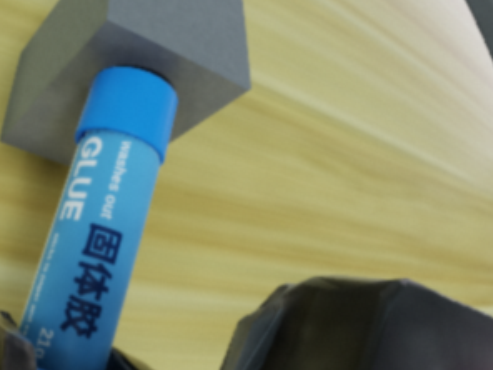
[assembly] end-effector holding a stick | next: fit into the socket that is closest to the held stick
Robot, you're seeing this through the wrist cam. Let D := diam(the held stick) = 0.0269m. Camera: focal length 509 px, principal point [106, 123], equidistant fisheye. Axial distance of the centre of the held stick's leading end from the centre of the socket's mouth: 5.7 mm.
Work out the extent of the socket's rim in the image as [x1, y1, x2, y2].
[88, 65, 174, 116]
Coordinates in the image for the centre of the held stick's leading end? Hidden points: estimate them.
[135, 91]
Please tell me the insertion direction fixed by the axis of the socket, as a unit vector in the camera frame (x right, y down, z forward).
[0.10, -0.84, 0.53]
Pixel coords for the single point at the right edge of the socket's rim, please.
[175, 96]
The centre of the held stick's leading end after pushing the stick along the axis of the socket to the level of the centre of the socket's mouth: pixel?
[136, 76]
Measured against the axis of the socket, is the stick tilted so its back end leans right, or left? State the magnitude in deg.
Left, 10 degrees
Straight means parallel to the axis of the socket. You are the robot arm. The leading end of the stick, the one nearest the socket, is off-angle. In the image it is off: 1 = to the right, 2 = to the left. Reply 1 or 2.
1
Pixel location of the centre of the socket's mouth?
[131, 92]
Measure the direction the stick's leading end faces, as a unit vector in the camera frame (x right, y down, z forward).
[0.27, -0.85, 0.45]
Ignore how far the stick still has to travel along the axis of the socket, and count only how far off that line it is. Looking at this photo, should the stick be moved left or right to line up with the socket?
It should be moved left.
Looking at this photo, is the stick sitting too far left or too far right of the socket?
It's sitting too far right.
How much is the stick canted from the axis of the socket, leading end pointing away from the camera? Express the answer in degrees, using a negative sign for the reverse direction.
-4
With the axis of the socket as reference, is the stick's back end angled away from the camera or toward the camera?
Away
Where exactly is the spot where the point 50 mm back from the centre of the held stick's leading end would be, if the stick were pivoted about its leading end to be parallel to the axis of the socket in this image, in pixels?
[122, 249]
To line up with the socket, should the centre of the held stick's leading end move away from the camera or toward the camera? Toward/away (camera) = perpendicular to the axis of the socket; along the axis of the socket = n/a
Away
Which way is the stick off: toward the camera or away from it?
Toward the camera, 8.4 mm.
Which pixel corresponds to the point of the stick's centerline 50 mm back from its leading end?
[90, 247]
